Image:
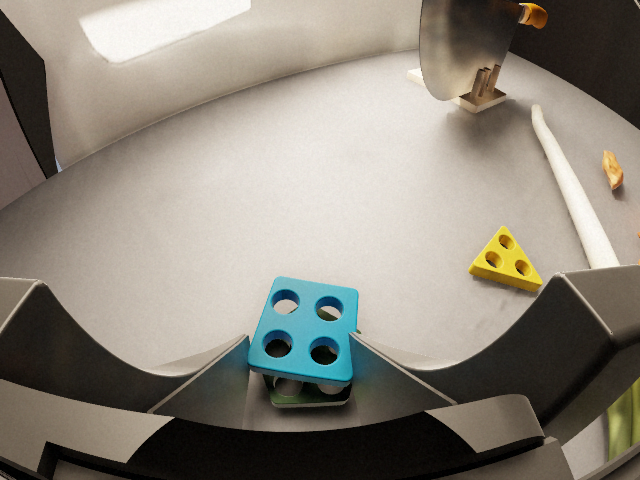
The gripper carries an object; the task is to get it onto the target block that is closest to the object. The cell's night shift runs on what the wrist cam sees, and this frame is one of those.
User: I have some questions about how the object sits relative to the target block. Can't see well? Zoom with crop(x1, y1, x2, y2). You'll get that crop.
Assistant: crop(190, 260, 390, 460)
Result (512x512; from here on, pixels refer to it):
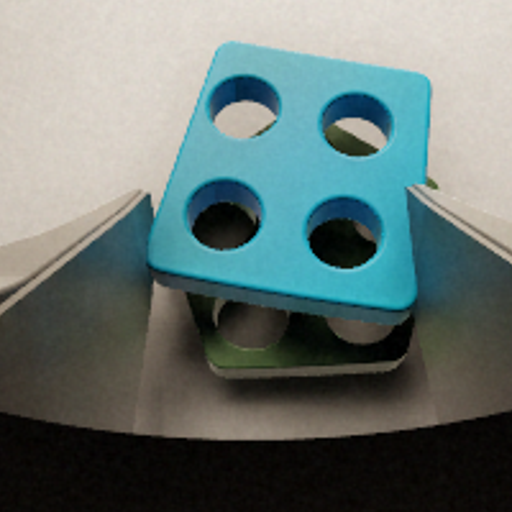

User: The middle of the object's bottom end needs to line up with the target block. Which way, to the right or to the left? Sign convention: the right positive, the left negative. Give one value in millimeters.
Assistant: 1.5

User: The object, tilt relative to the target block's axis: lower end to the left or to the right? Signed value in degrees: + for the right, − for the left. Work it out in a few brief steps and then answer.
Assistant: Lower end at (298,186)
10 mm back along its center line: (299,161)
If it were straight, that would be at (300,161)
The difference has a component of 0.8 px to the left
At about 6.22 px/mm, that's 0.8 / 6.22 = 0.1 mm
Its upper end leans asin(0.1 / 10) = 1° that way, so its lower end points to the right
Final answer: 1

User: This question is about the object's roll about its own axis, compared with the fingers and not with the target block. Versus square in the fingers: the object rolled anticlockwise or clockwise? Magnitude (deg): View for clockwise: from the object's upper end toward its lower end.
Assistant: clockwise, 12°

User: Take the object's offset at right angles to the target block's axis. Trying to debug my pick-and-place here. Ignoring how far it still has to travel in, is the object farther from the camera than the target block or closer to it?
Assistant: Farther

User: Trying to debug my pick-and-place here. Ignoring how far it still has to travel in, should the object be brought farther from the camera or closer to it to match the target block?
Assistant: Closer

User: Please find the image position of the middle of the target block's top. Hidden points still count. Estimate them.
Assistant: (303,240)

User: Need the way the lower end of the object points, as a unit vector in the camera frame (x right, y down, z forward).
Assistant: [-0.05, 0.66, 0.75]

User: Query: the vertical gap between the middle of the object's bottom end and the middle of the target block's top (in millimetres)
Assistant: 5.6 mm
